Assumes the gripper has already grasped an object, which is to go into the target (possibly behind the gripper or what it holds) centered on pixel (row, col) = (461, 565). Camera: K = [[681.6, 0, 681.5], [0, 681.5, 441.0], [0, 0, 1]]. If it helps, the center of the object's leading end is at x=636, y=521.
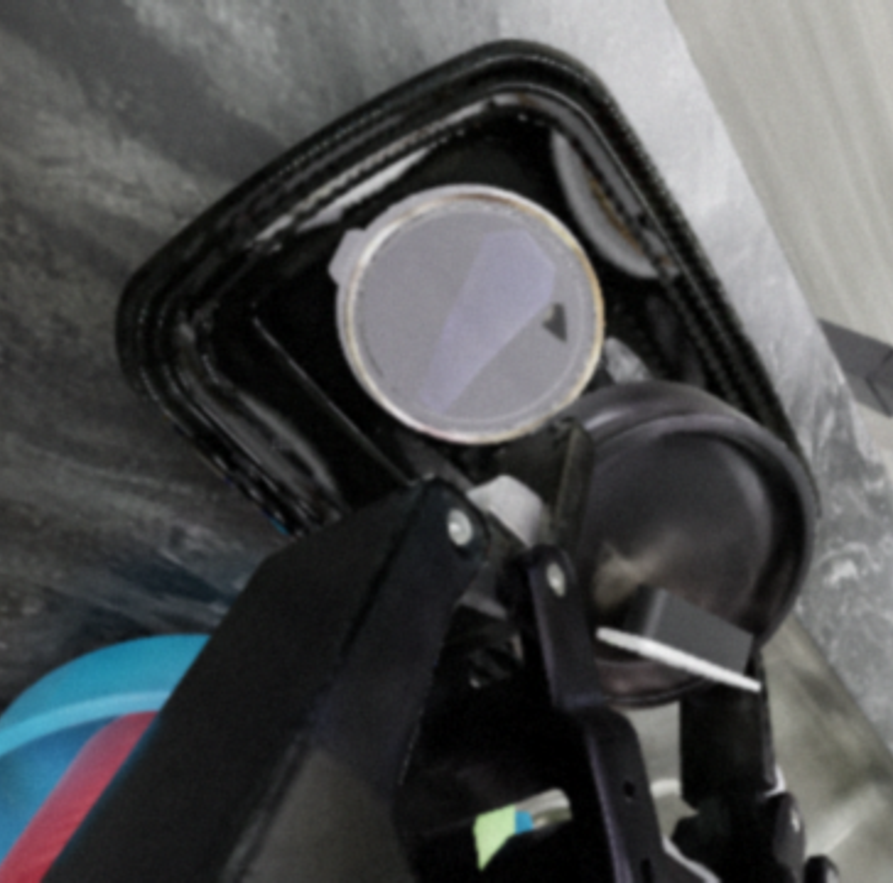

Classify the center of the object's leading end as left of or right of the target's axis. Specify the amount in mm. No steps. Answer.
Right, 2.3 mm
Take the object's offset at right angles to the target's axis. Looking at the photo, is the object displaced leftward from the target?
No
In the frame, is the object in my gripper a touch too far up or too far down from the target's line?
up
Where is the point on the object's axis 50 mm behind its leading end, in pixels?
x=726, y=637
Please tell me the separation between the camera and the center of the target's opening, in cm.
23.1 cm
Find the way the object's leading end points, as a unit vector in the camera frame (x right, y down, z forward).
[-0.41, -0.35, 0.84]
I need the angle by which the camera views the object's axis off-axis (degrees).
35°
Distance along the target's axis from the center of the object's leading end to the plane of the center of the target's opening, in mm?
60.8 mm
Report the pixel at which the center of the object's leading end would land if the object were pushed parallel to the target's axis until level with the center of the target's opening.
x=570, y=436
